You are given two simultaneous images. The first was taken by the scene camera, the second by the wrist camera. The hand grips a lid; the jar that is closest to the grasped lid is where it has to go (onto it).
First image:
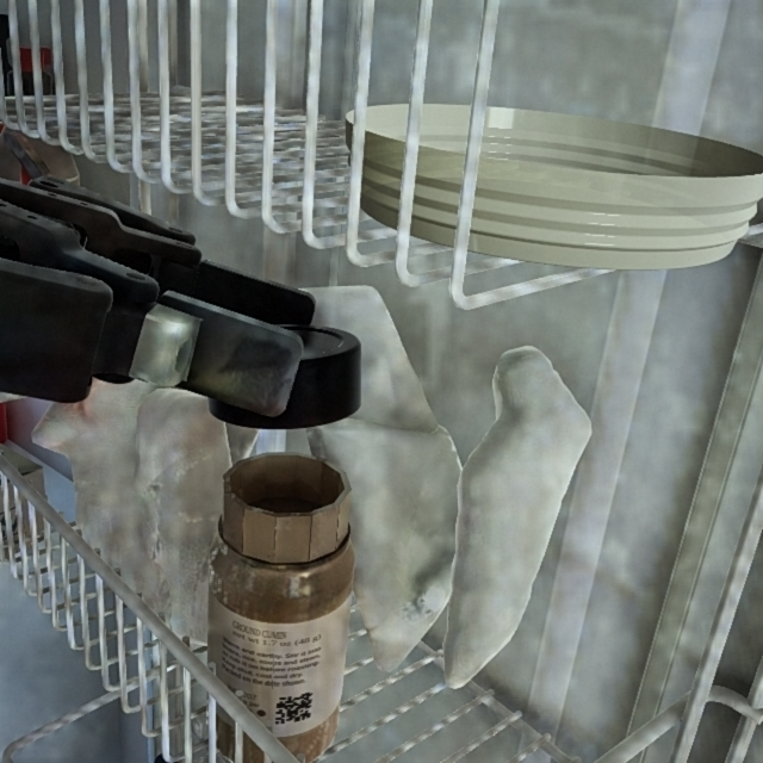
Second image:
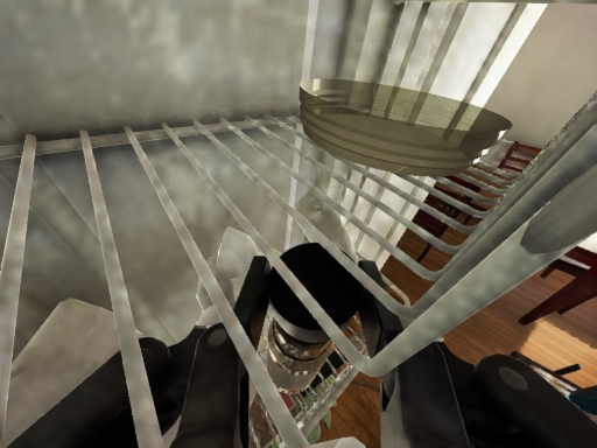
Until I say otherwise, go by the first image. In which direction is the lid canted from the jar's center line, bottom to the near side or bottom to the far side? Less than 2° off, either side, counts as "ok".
Near side

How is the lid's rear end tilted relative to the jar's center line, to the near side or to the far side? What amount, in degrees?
7° to the far side

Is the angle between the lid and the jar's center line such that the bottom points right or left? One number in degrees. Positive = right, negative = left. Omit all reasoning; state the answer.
5

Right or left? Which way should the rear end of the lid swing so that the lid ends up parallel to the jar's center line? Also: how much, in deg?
5° right

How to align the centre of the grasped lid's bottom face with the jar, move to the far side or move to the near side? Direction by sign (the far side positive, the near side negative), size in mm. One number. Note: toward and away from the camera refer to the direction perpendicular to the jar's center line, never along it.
0.5
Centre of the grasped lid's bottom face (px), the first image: (285, 403)
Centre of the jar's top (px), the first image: (287, 481)
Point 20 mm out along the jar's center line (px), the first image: (291, 422)
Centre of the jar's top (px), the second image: (305, 315)
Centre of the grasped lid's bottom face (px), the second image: (313, 296)
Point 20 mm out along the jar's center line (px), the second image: (310, 298)
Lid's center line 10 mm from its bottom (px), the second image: (313, 287)
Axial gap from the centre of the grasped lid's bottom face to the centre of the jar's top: 26.5 mm
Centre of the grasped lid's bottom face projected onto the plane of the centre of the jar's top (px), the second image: (306, 318)
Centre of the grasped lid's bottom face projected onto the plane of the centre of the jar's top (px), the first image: (280, 482)
